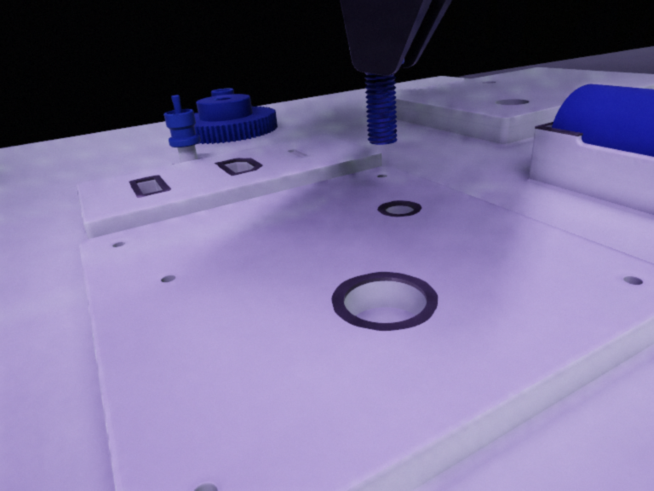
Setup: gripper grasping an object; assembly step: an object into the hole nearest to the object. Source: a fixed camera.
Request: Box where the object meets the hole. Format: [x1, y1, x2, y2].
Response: [270, 10, 510, 250]
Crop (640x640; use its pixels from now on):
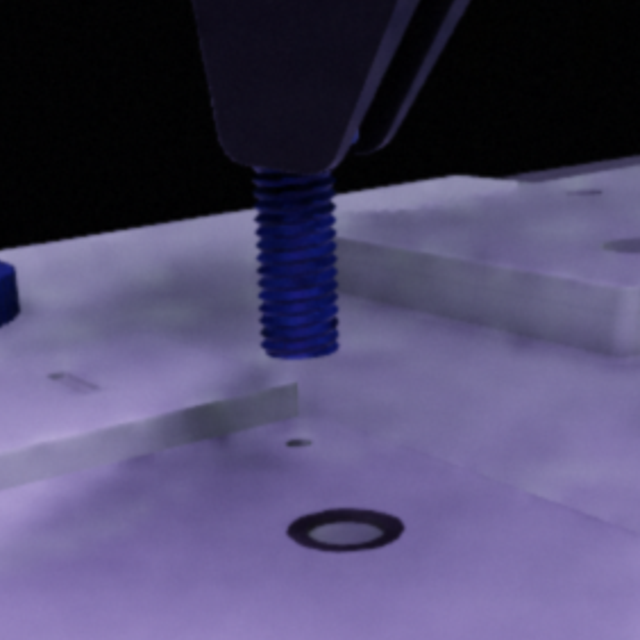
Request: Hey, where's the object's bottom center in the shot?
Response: x=300, y=349
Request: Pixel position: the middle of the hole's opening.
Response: x=345, y=529
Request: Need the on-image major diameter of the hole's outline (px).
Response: 79 px
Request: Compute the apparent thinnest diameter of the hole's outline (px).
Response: 30 px
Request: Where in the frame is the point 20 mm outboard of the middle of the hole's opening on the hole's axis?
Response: x=344, y=352
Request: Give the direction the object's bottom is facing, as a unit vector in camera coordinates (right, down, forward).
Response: [0.09, 0.89, 0.45]
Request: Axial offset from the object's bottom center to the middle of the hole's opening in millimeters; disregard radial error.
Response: 20.3 mm
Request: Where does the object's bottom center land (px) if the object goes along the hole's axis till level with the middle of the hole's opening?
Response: x=304, y=527
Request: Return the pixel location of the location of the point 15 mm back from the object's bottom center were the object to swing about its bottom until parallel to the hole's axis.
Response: x=296, y=201
